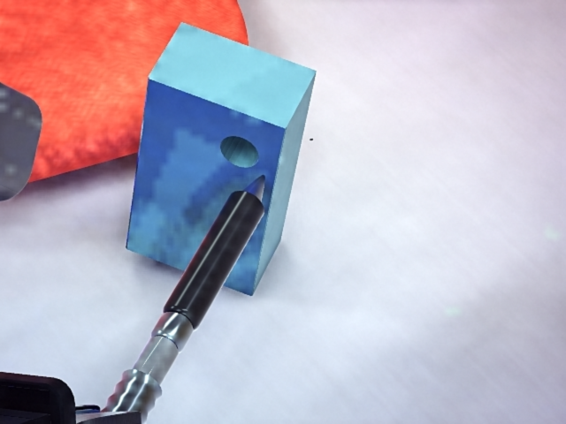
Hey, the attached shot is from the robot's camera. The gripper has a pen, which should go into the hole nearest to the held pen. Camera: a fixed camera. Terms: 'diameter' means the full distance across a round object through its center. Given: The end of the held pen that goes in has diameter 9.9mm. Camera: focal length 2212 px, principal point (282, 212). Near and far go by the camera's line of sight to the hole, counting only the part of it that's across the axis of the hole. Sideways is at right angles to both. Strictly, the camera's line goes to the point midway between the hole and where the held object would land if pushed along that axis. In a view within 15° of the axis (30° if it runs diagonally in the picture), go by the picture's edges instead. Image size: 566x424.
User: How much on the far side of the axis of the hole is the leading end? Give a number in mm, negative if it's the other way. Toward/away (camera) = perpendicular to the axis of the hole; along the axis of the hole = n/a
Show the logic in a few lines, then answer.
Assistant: Leading end at (263, 176), hole at (239, 151)
Gap along the axis ≈ 0.8 mm
Pushed straight in, it lands at (264, 174)
Its miss has a component of 7.6 px to the far side
Scale that way ≈ 2.58 px/mm
Offset = 7.6 / 2.58 = 2.9 mm
=> 2.9

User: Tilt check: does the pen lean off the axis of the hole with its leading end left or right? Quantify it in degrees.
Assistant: Right, 2°

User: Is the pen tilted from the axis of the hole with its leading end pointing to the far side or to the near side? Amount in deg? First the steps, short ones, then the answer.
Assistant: Leading end at (263, 176)
50 mm back along its center line: (181, 315)
If it were straight, that would be at (192, 310)
The difference has a component of 10.1 px to the far side
At about 2.5 px/mm, that's 10.1 / 2.5 = 4.0 mm
Its back end leans asin(4.0 / 50) = 5° that way, so its leading end points to the near side
=> Near side, 5°
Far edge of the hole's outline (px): (232, 164)
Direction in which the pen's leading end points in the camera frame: [0.40, -0.70, 0.60]
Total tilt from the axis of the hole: 5°
